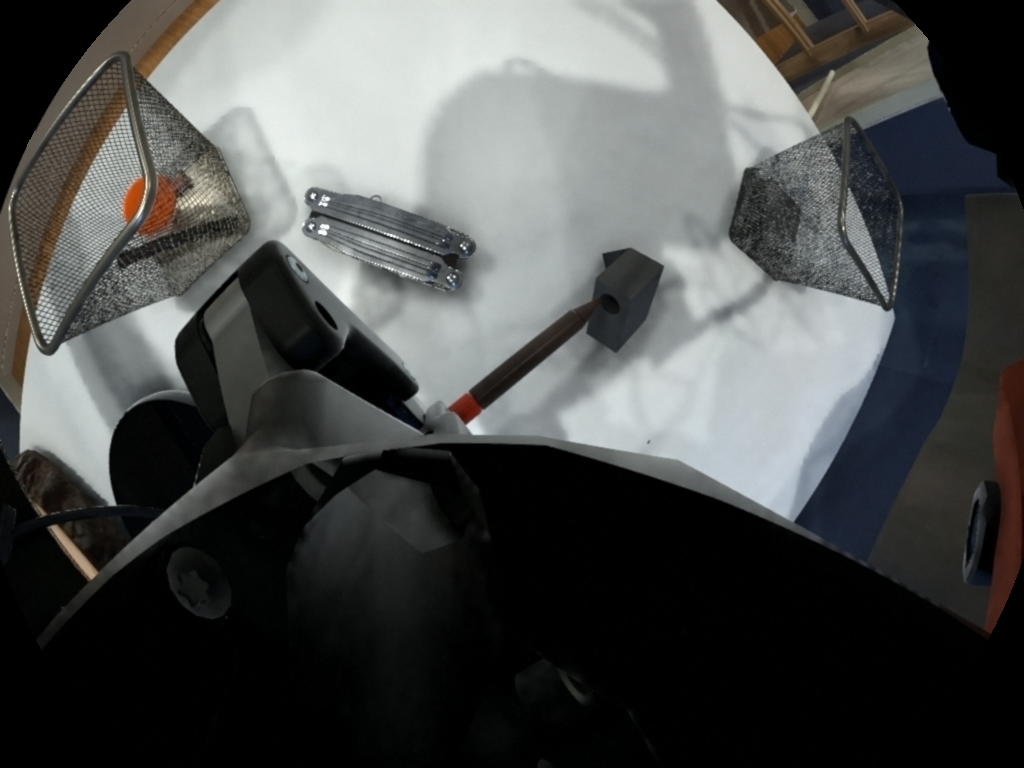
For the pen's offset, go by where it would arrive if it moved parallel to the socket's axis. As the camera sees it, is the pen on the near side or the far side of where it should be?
the near side
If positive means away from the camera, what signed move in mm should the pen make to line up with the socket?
+4 mm
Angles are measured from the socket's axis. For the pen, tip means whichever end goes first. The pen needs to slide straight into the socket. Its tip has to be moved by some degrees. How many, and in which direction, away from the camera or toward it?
9 degrees, away from the camera.
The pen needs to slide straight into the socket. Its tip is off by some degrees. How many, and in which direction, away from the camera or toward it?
9 degrees, toward the camera.
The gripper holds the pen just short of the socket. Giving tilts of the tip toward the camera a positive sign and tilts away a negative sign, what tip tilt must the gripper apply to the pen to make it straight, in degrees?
-9°
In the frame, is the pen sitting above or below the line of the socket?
Above
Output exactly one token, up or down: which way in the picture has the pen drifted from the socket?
up
